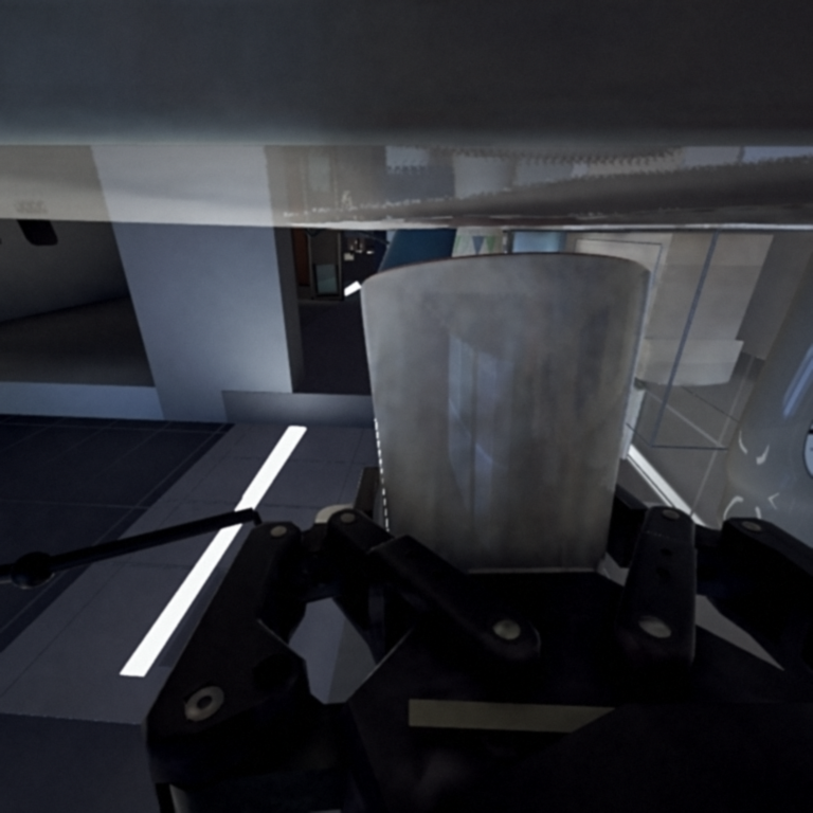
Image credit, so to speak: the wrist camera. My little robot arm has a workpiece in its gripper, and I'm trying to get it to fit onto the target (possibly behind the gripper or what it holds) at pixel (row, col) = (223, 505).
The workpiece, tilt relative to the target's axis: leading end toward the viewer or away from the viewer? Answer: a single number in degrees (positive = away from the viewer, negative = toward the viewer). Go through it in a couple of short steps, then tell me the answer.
If it were straight, the workpiece would be seen about 96° from end-on
It's seen about 81° from end-on
Its tail end leans 96 - 81 = 15° toward the viewer, so its leading end points away from the viewer
Answer: 15

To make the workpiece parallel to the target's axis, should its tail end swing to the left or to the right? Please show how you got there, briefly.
Leading end at [494, 283]
50 mm back along its center line: [491, 432]
If it were straight, that would be at [481, 419]
The difference has a component of 11.7 px to the right
At about 2.8 px/mm, that's 11.7 / 2.8 = 4.2 mm
Its tail end leans asin(4.2 / 50) = 5° that way, so its leading end points to the left
Answer: left

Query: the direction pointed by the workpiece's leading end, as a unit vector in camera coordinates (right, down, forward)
[-0.01, -0.99, -0.15]

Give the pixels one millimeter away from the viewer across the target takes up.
0.1

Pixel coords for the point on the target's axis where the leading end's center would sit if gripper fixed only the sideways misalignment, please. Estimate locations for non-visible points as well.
[498, 282]

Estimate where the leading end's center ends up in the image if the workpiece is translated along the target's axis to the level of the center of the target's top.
[500, 223]

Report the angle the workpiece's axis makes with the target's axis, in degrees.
16 deg
